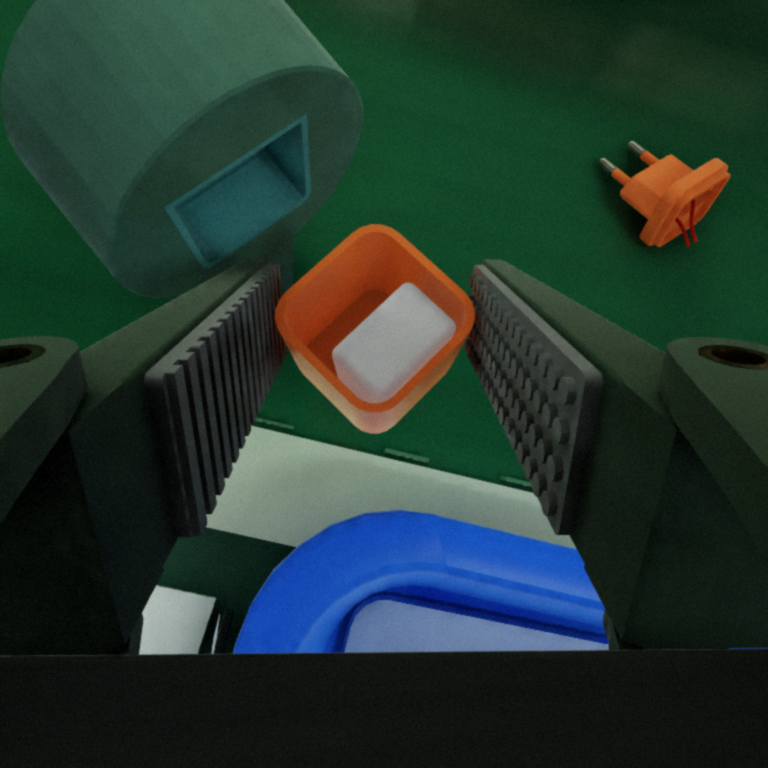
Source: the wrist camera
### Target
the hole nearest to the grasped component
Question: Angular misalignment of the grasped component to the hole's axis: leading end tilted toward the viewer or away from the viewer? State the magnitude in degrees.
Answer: 6° away

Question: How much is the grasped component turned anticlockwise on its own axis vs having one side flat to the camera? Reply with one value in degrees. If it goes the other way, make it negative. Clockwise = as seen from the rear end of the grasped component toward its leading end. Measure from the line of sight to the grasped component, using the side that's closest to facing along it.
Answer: -14

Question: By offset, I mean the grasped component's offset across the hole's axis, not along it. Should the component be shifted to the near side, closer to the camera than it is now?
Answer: No

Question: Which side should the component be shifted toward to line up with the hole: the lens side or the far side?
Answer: the far side

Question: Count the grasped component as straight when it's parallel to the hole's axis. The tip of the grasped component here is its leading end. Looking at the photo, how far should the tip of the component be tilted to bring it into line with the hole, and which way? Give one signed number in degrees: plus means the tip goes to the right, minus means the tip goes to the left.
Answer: 7°

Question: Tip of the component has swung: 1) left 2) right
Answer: 1

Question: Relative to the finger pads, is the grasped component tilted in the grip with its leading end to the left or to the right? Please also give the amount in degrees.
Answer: 45° left
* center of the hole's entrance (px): (250, 201)
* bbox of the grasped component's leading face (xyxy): [270, 219, 368, 351]
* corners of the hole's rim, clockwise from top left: (173, 207), (301, 122), (306, 197), (208, 265)
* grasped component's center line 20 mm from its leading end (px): (386, 349)
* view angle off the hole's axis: 64°
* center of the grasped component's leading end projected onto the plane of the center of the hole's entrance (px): (246, 195)
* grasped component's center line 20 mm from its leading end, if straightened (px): (379, 357)
